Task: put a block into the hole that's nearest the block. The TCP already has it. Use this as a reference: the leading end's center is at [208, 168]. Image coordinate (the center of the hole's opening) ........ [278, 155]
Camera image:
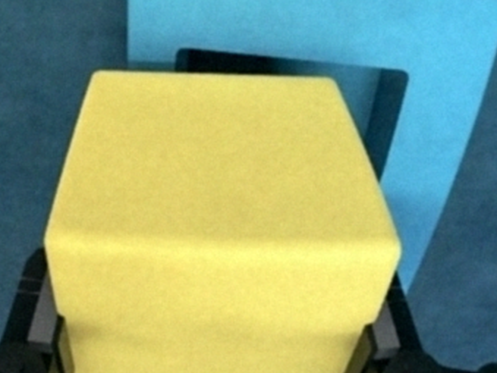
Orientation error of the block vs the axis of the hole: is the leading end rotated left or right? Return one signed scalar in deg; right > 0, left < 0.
-7
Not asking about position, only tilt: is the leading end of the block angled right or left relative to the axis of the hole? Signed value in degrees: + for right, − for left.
-7
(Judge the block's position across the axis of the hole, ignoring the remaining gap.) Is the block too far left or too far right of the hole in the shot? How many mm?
Left, 22.1 mm
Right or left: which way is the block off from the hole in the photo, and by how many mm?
Left, 22.1 mm
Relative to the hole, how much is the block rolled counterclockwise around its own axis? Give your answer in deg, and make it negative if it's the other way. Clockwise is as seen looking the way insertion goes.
+1
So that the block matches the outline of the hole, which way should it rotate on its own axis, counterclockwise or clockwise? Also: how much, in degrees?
clockwise, 1°
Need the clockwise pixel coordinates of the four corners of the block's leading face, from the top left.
[91, 67], [334, 74], [301, 245], [104, 240]
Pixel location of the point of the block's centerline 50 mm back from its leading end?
[209, 291]
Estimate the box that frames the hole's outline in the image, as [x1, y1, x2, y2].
[166, 45, 410, 241]
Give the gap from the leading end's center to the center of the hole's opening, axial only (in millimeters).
9.2 mm
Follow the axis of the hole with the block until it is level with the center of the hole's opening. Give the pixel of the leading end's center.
[211, 151]
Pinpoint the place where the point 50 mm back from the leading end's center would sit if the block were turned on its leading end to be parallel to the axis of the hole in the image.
[185, 289]
